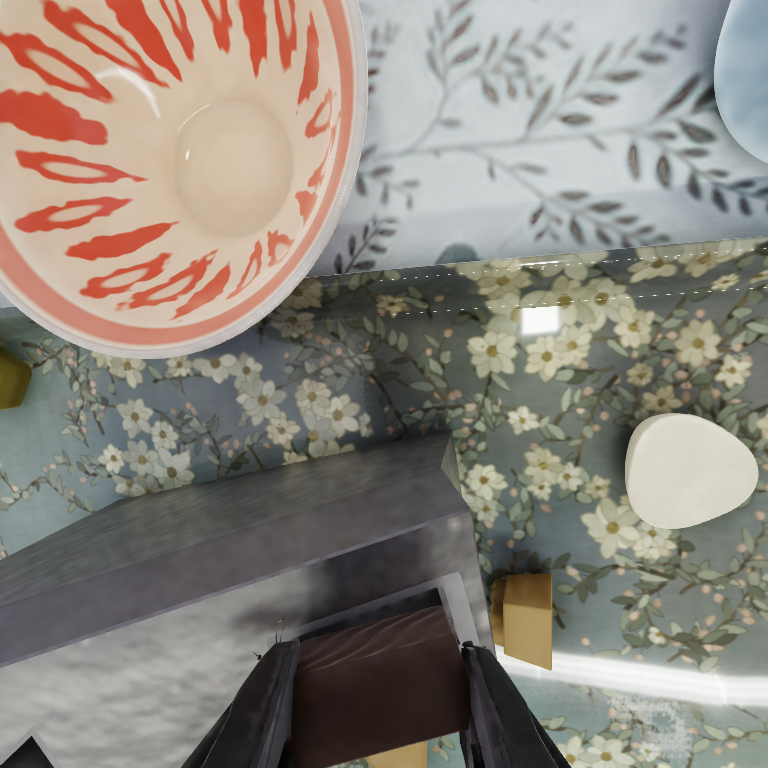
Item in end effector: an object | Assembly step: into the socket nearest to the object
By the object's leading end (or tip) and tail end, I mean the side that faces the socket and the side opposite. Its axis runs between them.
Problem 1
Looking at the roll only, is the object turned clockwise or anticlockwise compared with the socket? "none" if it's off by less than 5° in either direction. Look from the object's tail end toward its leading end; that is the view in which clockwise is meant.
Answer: none
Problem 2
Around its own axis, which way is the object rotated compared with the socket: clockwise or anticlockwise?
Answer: clockwise
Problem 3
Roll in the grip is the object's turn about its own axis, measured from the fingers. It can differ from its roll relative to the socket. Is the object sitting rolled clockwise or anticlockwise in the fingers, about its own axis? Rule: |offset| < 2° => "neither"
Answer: anticlockwise
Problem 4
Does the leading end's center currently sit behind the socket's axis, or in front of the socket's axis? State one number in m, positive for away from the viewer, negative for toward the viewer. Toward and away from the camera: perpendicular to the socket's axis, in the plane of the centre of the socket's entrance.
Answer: -0.002
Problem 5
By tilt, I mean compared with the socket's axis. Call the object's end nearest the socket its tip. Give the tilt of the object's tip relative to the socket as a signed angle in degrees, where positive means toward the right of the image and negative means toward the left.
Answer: +6°
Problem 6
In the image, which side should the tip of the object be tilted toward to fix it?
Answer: Left
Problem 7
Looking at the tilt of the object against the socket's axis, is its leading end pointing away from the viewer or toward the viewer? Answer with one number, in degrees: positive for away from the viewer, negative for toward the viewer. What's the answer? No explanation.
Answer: +29
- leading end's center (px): (380, 655)
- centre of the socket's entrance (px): (376, 643)
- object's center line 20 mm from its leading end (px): (378, 701)
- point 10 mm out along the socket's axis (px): (386, 680)
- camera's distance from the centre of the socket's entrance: 12.5 cm
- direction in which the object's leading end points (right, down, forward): [0.00, 0.16, 0.99]
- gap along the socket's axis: 0.005 m
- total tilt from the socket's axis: 30°
